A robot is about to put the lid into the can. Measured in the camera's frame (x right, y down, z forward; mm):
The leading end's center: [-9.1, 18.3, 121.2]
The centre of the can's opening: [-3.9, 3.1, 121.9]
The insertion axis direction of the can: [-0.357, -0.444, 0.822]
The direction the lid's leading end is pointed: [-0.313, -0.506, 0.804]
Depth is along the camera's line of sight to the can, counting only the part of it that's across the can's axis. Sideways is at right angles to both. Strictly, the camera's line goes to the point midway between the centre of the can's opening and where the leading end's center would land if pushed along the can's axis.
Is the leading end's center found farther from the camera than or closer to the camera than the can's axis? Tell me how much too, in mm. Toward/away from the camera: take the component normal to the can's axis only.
farther, 8.7 mm

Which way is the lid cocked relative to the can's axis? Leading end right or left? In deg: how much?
right, 3.9 degrees

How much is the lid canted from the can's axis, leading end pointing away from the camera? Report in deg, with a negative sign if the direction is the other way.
-2.2

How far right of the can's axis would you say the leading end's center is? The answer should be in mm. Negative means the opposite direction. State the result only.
-12.3
